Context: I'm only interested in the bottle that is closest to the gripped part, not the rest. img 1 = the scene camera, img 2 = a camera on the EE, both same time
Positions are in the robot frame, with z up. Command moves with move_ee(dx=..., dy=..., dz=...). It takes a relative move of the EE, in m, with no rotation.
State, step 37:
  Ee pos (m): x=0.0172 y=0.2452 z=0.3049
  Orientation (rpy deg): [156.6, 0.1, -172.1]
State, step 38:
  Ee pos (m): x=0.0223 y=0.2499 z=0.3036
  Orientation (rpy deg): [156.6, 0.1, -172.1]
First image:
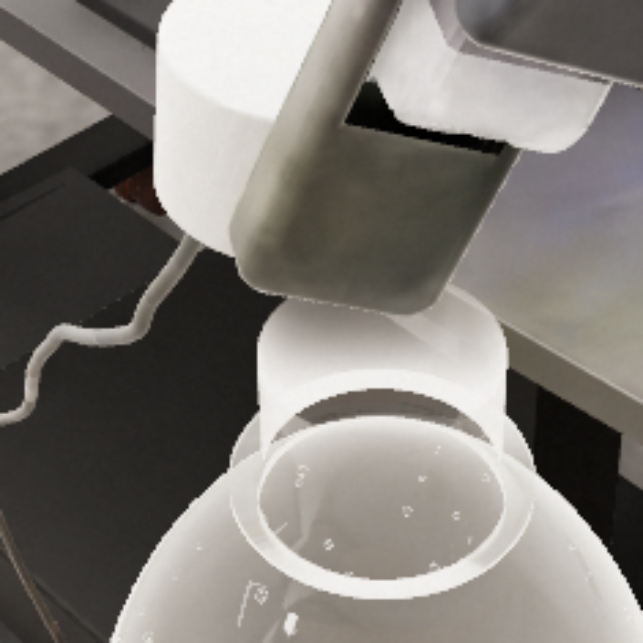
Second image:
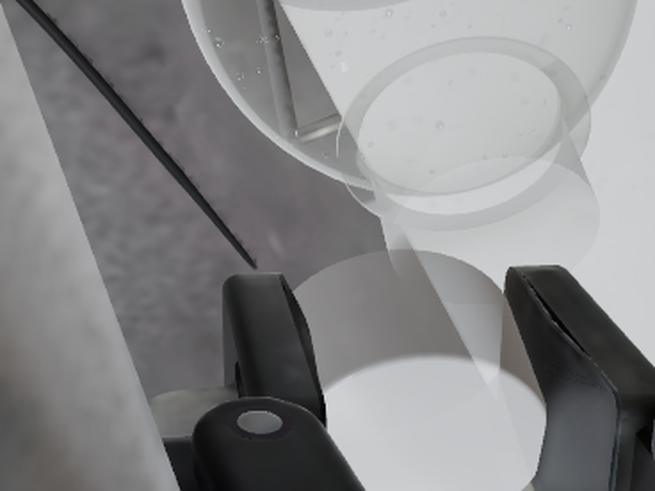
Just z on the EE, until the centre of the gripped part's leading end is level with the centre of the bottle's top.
move_ee(dx=0.0000, dy=0.0000, dz=-0.0301)
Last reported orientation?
[156.6, 0.1, -172.1]
